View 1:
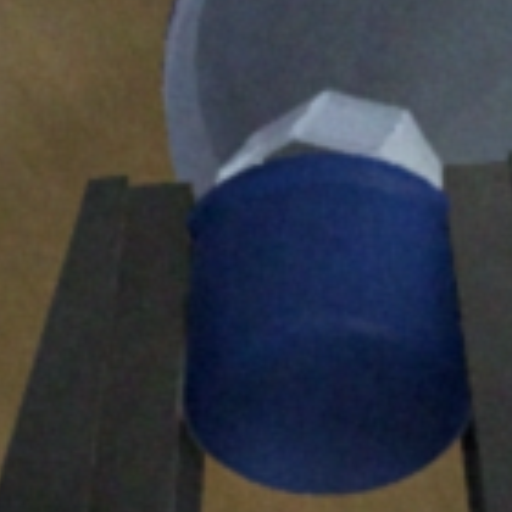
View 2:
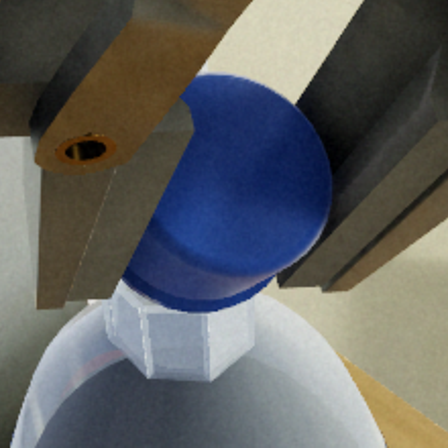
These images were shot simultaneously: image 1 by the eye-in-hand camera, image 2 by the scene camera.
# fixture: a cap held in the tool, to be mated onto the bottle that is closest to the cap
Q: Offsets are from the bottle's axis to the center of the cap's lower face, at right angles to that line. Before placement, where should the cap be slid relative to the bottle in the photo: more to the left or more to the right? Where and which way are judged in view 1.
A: It should be slid more to the left.
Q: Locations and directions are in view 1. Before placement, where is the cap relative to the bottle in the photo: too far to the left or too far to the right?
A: It's too far to the right.
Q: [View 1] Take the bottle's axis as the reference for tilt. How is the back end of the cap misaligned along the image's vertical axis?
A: Tilted down
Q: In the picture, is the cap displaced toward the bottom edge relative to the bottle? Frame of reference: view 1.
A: No
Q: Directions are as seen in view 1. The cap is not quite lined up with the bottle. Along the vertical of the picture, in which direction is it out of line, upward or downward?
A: Upward
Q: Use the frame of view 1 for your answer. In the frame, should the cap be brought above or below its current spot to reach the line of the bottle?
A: Below
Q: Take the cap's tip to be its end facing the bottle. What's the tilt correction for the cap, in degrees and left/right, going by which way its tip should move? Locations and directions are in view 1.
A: 13° right
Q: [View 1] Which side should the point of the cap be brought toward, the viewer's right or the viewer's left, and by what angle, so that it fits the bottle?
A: The viewer's right, 13°
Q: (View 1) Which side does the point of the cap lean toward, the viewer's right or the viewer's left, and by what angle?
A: The viewer's left, 13°
